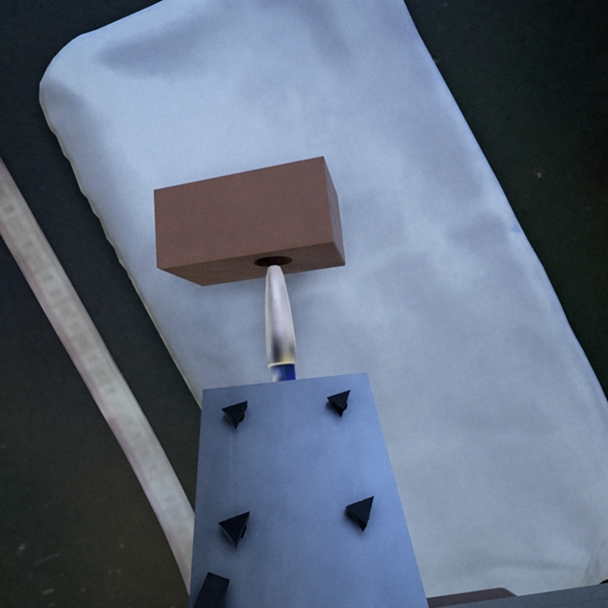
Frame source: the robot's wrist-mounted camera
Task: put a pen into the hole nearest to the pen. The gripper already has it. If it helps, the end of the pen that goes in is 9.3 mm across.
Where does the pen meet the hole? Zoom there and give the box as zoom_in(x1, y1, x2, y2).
zoom_in(200, 220, 340, 360)
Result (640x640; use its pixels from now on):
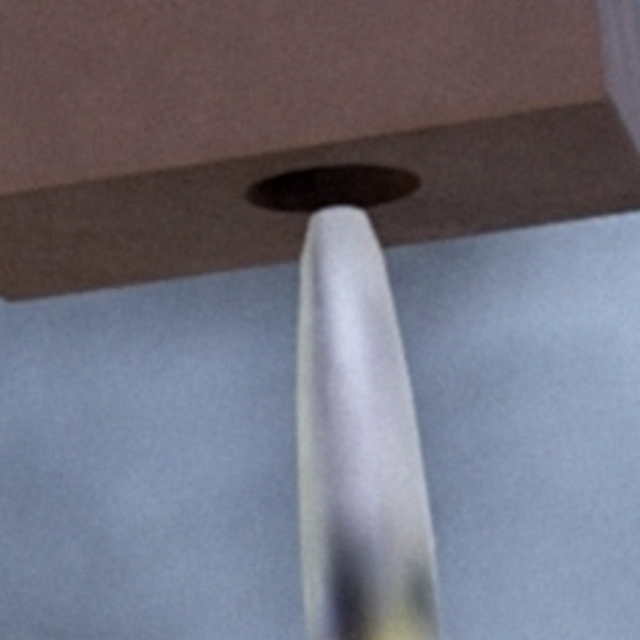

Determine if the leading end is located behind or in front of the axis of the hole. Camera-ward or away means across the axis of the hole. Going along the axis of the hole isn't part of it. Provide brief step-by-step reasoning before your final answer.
Leading end at [337, 212], hole at [333, 190]
Gap along the axis ≈ 1.4 mm
Pushed straight in, it lands at [336, 194]
Its miss has a component of 5.1 px away from the viewer
Scale that way ≈ 3.36 px/mm
Offset = 5.1 / 3.36 = 1.5 mm
Answer: behind

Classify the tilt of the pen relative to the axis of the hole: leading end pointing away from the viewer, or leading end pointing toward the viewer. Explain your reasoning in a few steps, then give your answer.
If it were straight, the pen would be seen about 75° from end-on
It's seen about 68° from end-on
Its rear end leans 75 - 68 = 7° toward the viewer, so its leading end points away from the viewer
Answer: away

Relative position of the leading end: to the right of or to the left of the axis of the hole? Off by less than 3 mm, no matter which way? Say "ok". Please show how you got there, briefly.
Leading end at [337, 212], hole at [333, 190]
Gap along the axis ≈ 1.4 mm
Pushed straight in, it lands at [336, 194]
Its miss has a component of 2.6 px to the right
Scale that way ≈ 12.72 px/mm
Offset = 2.6 / 12.72 = 0.2 mm
Answer: ok
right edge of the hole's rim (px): [422, 182]
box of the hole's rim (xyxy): [244, 164, 421, 213]
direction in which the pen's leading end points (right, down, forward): [-0.10, -0.95, 0.29]
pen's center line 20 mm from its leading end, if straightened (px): [359, 463]
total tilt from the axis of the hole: 8°
